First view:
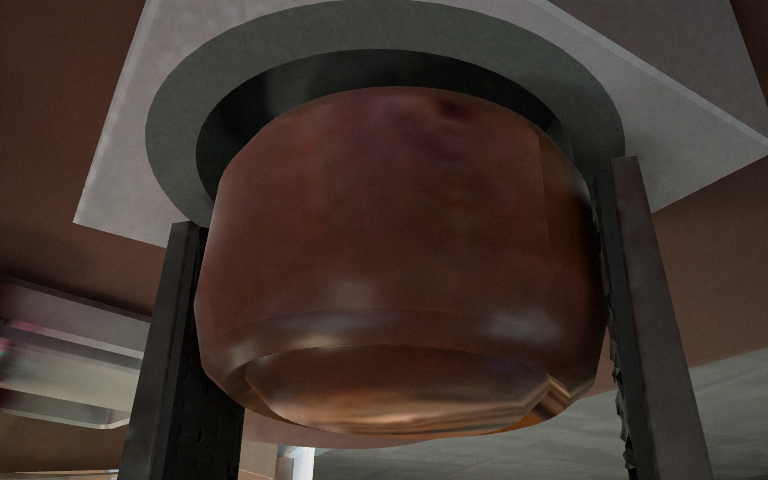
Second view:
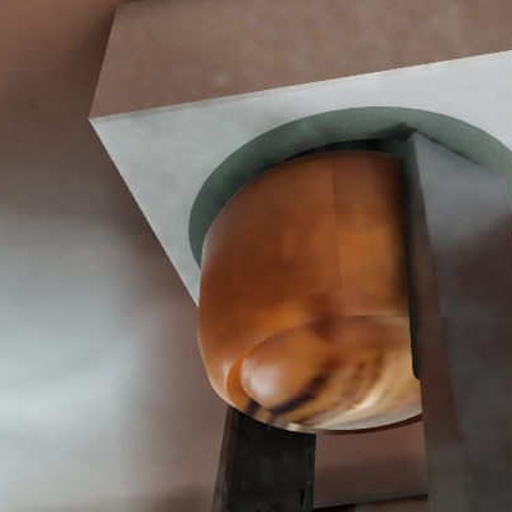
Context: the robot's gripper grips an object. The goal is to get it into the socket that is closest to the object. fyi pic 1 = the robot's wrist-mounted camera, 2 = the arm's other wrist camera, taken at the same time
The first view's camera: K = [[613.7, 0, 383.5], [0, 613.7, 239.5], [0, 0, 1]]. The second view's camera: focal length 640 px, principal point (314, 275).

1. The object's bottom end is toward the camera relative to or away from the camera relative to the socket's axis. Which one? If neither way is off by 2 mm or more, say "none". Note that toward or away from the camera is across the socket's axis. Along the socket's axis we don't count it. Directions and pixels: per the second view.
none
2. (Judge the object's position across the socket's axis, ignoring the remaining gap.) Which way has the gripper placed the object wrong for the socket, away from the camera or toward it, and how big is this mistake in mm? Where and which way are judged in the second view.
Toward the camera, 0.9 mm.
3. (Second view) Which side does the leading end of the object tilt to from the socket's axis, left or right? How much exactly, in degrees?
left, 1°
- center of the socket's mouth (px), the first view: (383, 187)
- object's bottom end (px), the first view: (402, 201)
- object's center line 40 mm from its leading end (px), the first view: (395, 410)
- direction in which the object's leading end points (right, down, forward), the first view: [0.04, -0.87, 0.49]
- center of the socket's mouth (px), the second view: (361, 242)
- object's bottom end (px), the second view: (341, 243)
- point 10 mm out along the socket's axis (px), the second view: (364, 275)
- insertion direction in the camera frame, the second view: [-0.04, -0.81, 0.59]
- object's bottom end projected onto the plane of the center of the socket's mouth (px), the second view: (340, 242)
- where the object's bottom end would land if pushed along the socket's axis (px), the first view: (402, 199)
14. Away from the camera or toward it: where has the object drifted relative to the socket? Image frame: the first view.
Away from it
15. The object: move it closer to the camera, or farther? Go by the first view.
Closer
